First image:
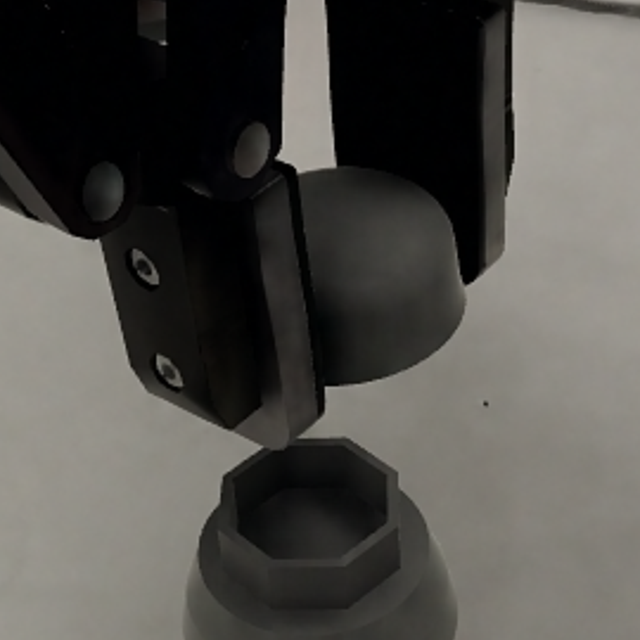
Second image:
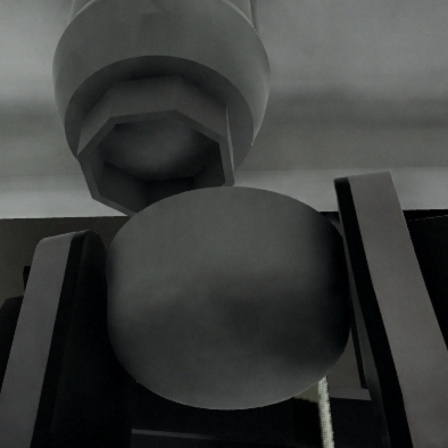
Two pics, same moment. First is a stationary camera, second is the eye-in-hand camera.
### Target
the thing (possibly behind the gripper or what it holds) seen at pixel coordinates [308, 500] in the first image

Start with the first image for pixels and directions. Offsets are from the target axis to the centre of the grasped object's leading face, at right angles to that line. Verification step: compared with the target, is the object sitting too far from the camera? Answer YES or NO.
YES
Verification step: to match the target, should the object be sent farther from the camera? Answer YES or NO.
NO
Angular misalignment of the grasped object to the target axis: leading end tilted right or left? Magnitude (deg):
Right, 2°
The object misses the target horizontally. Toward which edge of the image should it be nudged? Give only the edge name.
left
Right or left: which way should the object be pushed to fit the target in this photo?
It should be pushed to the left.
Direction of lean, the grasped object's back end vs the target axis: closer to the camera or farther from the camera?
Farther
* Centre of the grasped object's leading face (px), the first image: [338, 304]
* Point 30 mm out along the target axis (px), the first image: [292, 322]
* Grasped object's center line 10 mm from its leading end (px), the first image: [331, 237]
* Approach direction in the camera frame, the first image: [0.11, 0.70, 0.70]
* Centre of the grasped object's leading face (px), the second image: [226, 274]
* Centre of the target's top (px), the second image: [157, 170]
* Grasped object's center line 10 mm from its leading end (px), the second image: [228, 340]
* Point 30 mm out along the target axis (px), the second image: [149, 334]
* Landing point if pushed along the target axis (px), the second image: [221, 146]
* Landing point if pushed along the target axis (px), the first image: [347, 445]
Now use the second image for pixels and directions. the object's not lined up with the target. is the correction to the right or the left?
to the left
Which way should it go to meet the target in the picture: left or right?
Left
